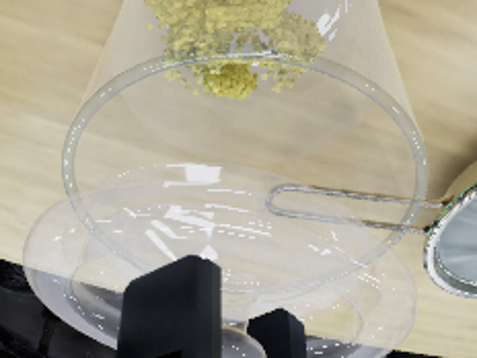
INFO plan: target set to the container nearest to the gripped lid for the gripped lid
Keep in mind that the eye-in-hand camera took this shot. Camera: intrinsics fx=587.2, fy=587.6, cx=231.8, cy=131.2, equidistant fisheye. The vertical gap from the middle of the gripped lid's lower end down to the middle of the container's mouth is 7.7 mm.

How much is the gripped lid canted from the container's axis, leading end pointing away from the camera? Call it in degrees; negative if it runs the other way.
-6
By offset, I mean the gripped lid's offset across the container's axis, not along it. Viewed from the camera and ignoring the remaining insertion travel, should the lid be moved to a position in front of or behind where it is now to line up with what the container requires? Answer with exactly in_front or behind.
in_front
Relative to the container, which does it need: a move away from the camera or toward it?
toward
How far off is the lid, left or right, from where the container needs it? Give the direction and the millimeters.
3.7 mm left
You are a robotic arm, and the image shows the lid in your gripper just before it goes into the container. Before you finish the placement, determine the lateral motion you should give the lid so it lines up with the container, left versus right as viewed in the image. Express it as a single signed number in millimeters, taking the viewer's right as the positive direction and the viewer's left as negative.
+3.7 mm
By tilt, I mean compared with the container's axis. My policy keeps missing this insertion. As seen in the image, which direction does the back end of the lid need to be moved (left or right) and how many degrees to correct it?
Right, 5 degrees
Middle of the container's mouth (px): (243, 201)
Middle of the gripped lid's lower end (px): (224, 251)
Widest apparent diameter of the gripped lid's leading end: 300 px
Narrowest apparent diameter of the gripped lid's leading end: 146 px
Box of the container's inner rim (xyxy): [72, 62, 417, 290]
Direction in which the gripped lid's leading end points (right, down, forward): [0.14, -0.76, 0.64]
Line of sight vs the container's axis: 51°
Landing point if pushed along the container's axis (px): (226, 225)
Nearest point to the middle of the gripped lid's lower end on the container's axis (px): (242, 227)
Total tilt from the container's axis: 8°
